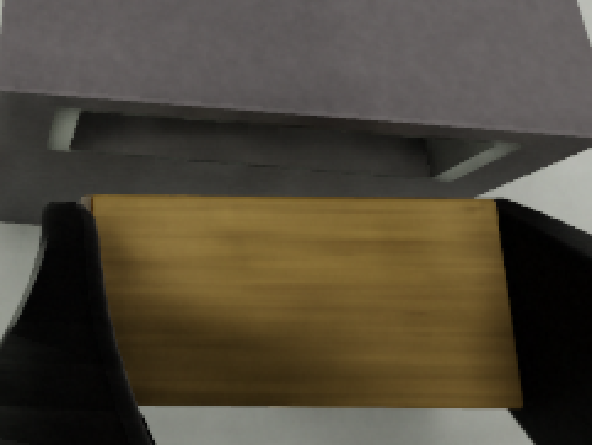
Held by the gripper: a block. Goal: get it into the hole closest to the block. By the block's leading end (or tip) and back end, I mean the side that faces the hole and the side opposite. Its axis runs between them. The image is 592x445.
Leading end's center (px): (275, 196)
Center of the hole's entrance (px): (267, 146)
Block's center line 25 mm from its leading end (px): (288, 375)
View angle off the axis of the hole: 72°
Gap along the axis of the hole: 8 mm
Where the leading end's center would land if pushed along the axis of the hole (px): (271, 142)
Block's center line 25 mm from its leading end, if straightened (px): (292, 378)
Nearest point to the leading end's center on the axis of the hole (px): (272, 199)
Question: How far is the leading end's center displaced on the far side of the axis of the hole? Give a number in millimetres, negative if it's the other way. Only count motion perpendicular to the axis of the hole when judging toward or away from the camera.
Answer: -2
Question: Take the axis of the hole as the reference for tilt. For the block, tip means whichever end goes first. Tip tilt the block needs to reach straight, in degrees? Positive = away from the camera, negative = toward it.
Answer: +14°
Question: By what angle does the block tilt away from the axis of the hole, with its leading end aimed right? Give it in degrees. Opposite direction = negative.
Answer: 1
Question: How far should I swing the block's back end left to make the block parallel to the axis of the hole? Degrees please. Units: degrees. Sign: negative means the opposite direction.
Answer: -1
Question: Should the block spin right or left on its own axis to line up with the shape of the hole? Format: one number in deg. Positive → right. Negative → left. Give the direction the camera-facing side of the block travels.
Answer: 0
